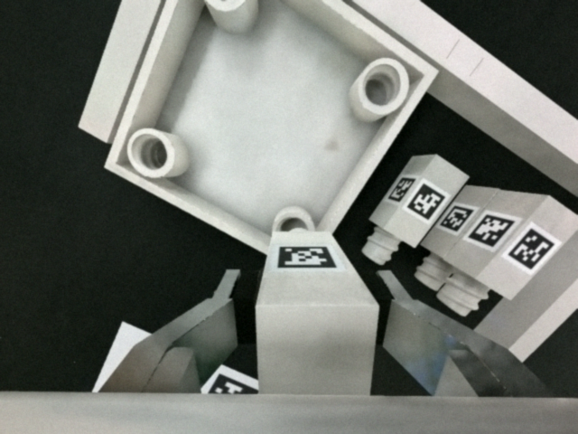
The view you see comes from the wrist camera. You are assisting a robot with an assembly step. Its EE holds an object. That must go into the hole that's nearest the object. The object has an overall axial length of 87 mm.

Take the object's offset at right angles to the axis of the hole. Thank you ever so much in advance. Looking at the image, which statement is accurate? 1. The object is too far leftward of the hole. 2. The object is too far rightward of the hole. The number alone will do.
2
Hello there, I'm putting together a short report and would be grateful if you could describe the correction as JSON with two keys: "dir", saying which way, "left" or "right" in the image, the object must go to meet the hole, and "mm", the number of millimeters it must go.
{"dir": "left", "mm": 3.6}
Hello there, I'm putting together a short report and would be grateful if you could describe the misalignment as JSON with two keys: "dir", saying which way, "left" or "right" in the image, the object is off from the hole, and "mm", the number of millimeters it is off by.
{"dir": "right", "mm": 3.6}
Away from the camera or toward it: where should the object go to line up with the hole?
Toward it
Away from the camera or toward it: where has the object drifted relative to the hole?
Away from it
